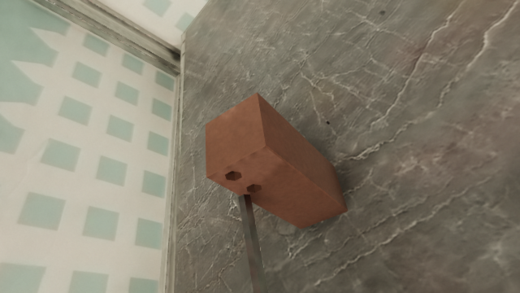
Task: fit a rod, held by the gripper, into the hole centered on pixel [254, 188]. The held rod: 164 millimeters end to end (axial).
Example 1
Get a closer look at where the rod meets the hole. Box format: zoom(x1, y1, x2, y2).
zoom(190, 160, 290, 260)
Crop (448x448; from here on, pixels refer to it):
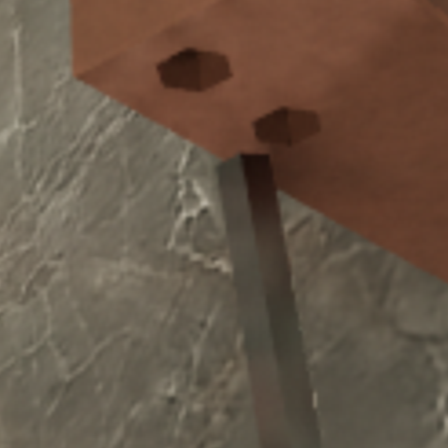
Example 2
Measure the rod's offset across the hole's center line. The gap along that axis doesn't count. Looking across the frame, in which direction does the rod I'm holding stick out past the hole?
To the left.
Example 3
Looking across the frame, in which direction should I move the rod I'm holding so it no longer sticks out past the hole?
To the right.
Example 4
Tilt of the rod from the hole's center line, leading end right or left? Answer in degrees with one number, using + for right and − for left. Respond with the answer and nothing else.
-4
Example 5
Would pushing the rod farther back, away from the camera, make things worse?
Yes
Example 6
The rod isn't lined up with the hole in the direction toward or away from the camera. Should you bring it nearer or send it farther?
Nearer
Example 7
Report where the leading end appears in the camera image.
(244, 167)
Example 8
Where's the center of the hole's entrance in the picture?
(286, 126)
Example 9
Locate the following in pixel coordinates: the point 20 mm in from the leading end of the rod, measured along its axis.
(284, 399)
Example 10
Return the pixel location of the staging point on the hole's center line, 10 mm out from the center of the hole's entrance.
(299, 236)
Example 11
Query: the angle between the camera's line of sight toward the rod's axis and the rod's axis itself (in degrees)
60°
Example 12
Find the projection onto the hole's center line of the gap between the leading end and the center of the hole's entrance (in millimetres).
2.2 mm
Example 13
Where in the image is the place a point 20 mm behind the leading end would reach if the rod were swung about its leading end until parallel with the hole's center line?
(267, 403)
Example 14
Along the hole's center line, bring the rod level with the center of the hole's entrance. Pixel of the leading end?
(242, 144)
